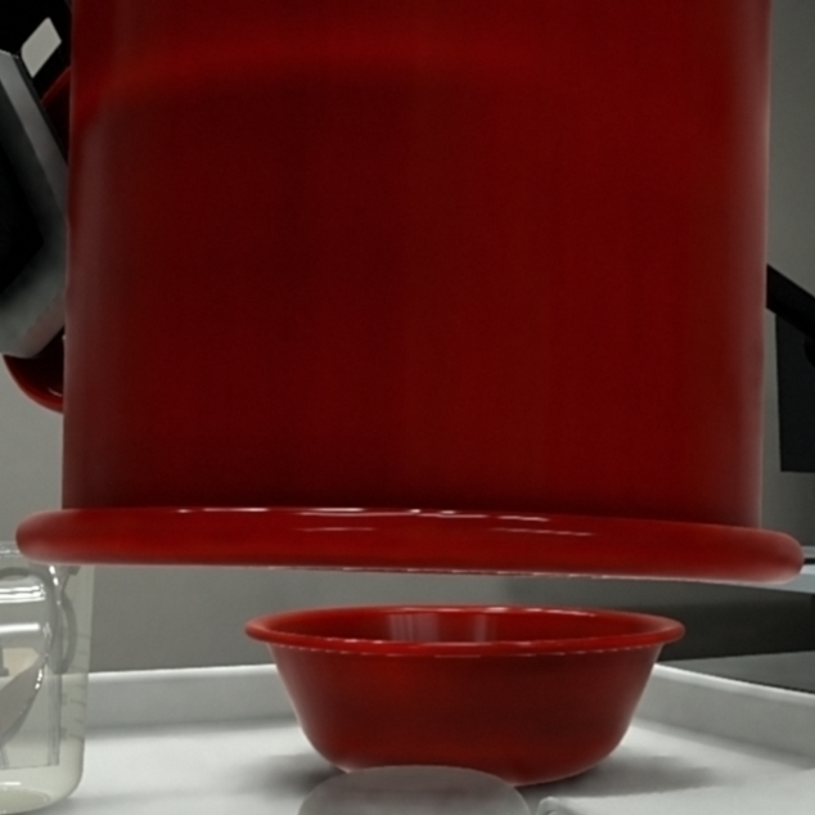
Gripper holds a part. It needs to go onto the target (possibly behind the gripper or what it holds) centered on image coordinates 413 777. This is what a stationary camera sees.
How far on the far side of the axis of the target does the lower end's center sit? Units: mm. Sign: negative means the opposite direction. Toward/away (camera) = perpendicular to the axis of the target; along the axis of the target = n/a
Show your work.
Lower end at (413, 575), target at (413, 777)
Gap along the axis ≈ 24.6 mm
Pushed straight on, it lands at (413, 777)
Its miss has a component of 0.2 px away from the camera
Scale that way ≈ 1.45 px/mm
Offset = 0.2 / 1.45 = 0.1 mm
Final answer: +0.1
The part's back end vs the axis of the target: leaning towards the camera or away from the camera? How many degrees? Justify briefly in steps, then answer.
If it were straight, the part would be seen about 87° from end-on
It's seen about 90° from end-on
Its back end leans 90 - 87 = 3° away from the camera, so its lower end points towards the camera
Final answer: 3° away
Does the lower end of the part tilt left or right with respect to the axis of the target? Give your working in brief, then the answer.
Lower end at (413, 575)
50 mm back along its center line: (424, 152)
If it were straight, that would be at (412, 146)
The difference has a component of 12.2 px right
At about 8.52 px/mm, that's 12.2 / 8.52 = 1.4 mm
Its back end leans asin(1.4 / 50) = 2° that way, so its lower end points left
Final answer: left
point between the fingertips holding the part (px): (112, 320)
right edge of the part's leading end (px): (789, 585)
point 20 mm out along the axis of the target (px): (413, 613)
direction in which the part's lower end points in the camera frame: [-0.03, 1.00, 0.05]
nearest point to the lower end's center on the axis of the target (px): (412, 575)
